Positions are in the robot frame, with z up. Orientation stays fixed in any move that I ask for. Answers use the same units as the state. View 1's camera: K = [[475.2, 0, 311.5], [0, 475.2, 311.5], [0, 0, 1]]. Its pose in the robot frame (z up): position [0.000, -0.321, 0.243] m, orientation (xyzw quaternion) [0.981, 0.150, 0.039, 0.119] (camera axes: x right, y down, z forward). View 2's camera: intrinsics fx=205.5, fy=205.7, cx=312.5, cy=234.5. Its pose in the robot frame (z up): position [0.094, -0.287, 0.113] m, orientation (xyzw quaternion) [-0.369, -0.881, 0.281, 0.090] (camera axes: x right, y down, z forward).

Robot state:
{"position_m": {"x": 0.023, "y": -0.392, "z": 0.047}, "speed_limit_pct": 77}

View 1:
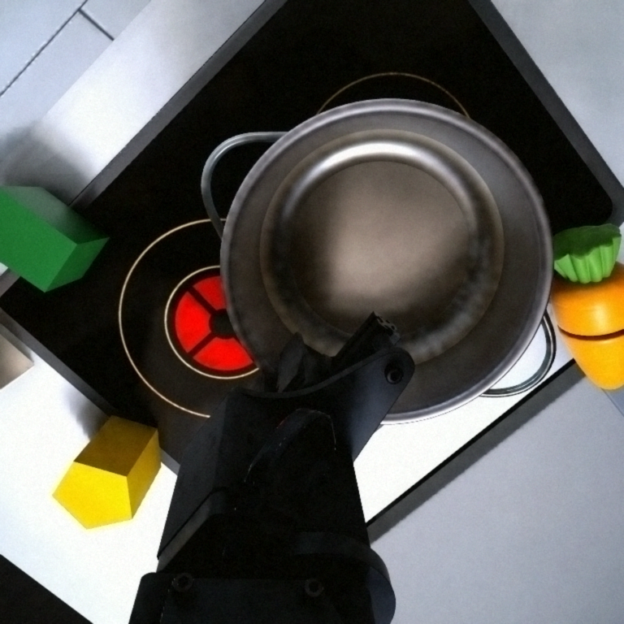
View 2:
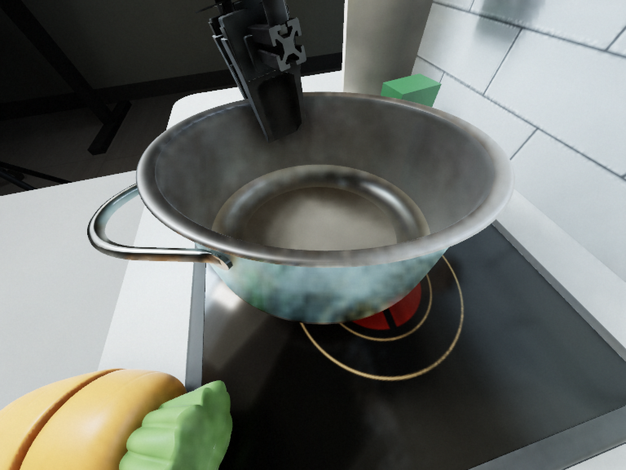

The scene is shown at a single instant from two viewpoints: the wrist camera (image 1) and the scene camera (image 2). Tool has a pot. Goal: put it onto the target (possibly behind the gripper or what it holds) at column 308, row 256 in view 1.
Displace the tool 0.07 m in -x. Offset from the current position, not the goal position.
{"x": -0.070, "y": 0.000, "z": 0.000}
